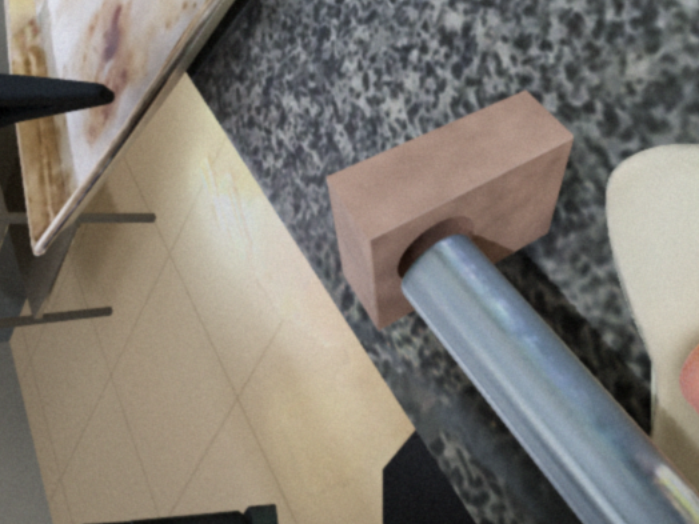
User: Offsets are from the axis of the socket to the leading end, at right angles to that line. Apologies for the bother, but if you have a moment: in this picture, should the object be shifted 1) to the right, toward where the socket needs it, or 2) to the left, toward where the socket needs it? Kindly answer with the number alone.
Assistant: 1
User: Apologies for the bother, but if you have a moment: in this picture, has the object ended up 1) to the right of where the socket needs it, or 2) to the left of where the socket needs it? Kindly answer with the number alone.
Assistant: 2
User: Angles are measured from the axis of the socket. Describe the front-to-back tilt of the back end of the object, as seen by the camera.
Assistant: Leaning away from the camera
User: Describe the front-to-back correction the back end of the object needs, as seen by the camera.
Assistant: Leaning toward the camera
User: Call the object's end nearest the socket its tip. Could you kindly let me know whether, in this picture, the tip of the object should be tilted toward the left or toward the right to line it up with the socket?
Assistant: The tip should be tilted toward the right.
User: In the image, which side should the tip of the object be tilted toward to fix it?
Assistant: Right
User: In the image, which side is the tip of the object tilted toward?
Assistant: Left
